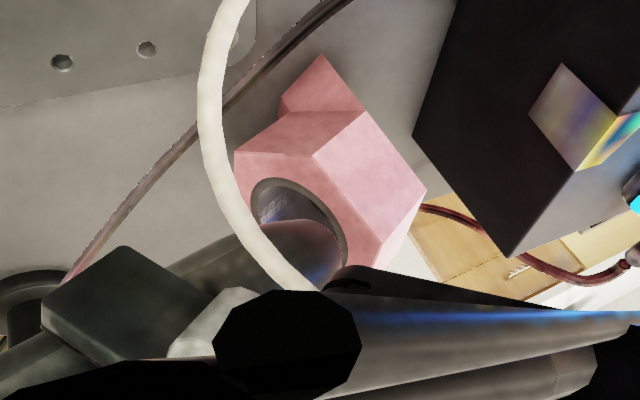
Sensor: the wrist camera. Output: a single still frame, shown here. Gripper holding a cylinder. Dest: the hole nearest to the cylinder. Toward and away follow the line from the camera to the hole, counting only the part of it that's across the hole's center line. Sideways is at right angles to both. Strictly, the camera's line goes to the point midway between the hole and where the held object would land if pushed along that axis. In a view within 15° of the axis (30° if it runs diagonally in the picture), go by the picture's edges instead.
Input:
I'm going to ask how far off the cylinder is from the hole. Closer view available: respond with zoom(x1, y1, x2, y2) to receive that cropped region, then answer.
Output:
zoom(210, 100, 510, 400)
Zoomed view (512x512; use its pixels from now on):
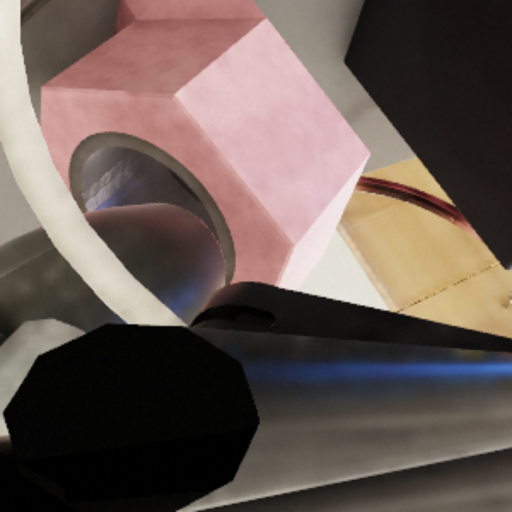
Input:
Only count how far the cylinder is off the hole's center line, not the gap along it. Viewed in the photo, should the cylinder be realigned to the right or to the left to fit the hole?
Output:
Left
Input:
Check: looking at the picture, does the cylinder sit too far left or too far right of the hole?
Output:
Too far right
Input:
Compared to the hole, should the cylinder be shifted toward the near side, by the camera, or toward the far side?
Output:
Toward the far side, 18 mm.
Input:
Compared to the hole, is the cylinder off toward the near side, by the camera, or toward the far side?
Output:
Toward the near side, 18 mm.
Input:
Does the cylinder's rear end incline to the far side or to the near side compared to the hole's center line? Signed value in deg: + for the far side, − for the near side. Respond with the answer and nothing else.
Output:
-16
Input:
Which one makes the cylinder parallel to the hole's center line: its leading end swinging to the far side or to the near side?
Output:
Near side
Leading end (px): (176, 257)
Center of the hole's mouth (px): (148, 220)
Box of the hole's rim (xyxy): [81, 146, 220, 289]
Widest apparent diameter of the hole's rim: 174 px
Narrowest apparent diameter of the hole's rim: 99 px
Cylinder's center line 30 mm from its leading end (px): (89, 322)
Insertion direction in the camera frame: [0.56, -0.54, 0.63]
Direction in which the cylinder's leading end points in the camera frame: [0.51, -0.30, 0.81]
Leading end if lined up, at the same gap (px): (111, 256)
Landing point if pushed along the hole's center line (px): (212, 219)
